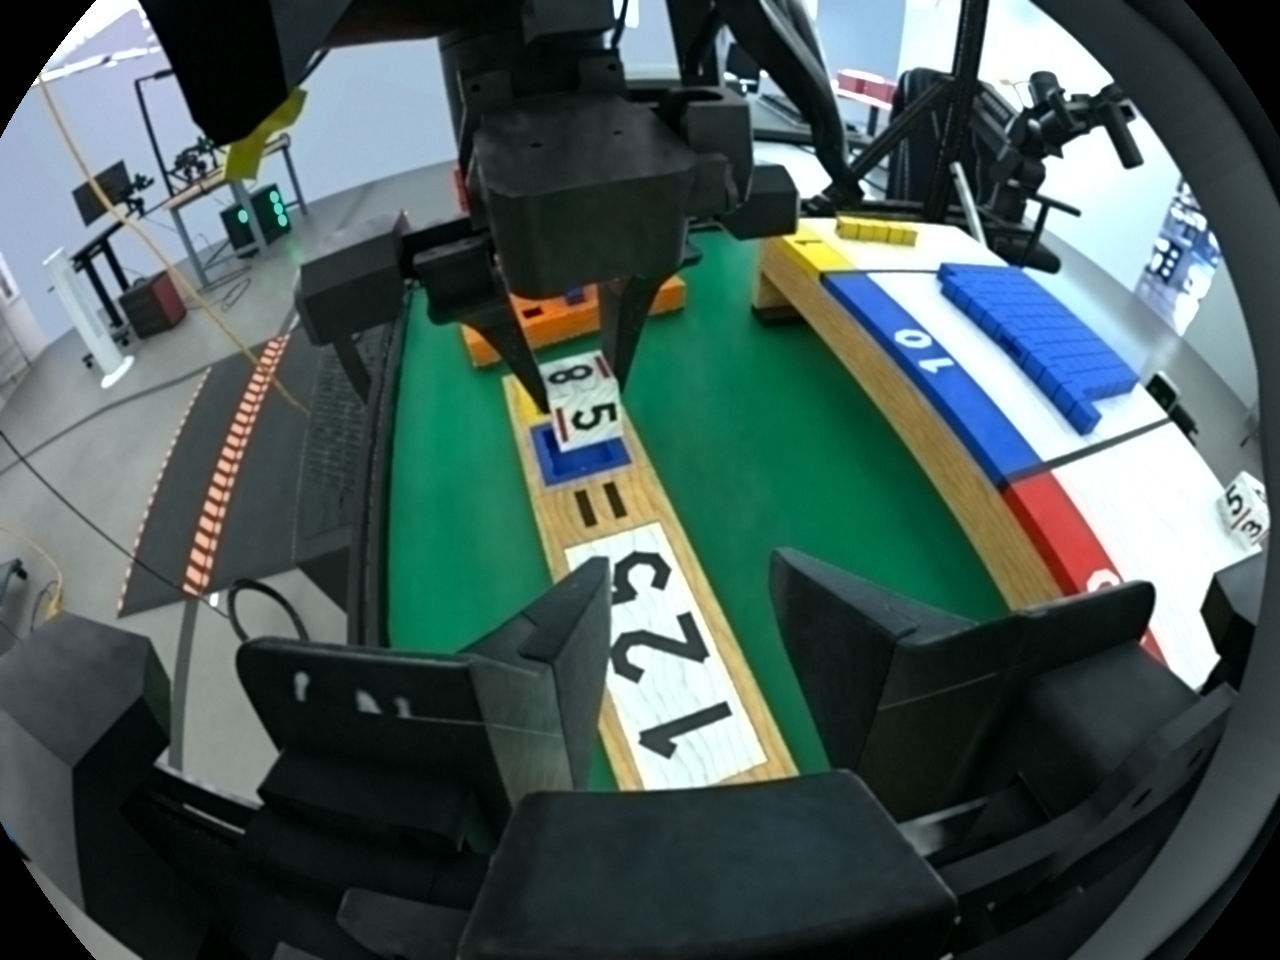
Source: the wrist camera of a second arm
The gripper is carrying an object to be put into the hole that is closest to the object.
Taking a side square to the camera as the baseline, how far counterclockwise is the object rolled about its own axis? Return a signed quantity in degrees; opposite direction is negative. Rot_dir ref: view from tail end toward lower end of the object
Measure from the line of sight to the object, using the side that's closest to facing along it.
7
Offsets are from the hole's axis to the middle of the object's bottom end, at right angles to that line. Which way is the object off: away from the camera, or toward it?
toward
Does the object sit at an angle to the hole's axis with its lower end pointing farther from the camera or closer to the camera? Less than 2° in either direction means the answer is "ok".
Closer
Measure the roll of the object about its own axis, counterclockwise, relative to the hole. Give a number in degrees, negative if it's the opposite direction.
-1
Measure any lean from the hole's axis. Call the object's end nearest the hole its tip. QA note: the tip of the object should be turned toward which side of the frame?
Left
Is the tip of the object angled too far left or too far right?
Too far right
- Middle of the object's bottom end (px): [585, 424]
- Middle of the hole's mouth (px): [578, 444]
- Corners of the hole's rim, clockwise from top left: [541, 431], [599, 416], [618, 458], [554, 475]
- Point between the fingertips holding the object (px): [580, 398]
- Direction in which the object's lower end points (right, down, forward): [0.07, 0.70, 0.71]
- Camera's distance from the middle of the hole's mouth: 25.5 cm
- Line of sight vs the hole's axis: 44°
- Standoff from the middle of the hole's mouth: 15 mm
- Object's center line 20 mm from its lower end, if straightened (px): [580, 393]
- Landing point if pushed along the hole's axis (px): [588, 446]
